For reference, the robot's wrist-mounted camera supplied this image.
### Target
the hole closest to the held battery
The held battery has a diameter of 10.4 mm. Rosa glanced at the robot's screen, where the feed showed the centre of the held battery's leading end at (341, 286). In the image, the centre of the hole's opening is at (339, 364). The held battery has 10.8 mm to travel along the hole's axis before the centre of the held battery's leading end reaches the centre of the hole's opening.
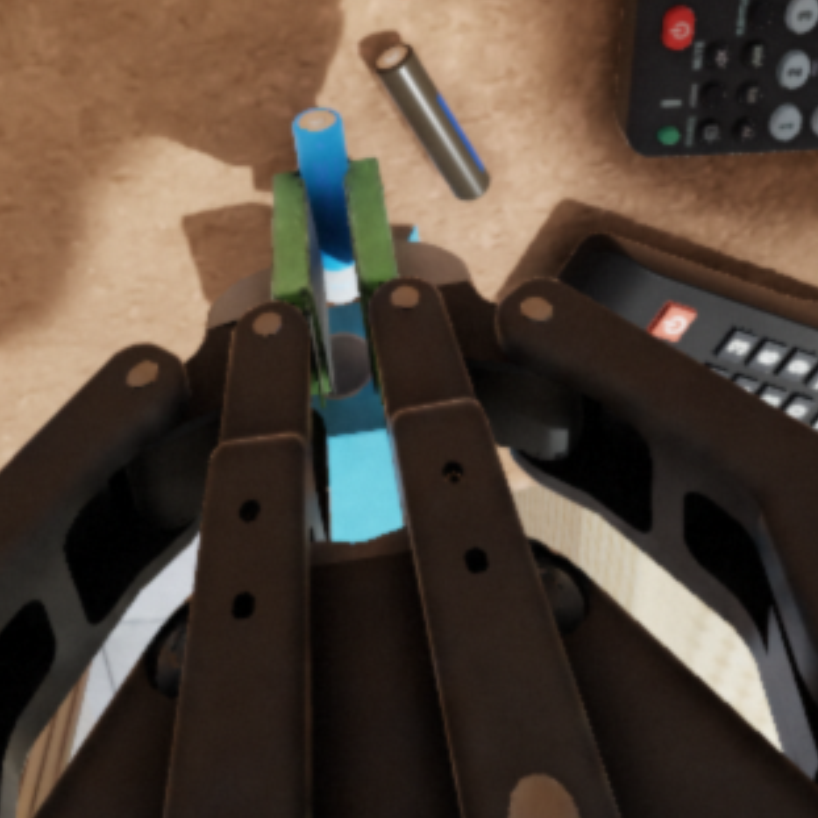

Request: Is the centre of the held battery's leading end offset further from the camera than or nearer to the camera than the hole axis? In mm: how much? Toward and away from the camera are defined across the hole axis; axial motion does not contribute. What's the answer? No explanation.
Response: further, 9.8 mm
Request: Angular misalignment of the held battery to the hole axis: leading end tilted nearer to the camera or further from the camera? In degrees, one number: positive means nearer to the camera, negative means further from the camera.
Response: 1.5
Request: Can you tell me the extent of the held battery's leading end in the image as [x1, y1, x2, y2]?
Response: [318, 268, 364, 304]
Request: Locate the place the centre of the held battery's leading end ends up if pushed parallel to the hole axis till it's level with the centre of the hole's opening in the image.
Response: (350, 321)
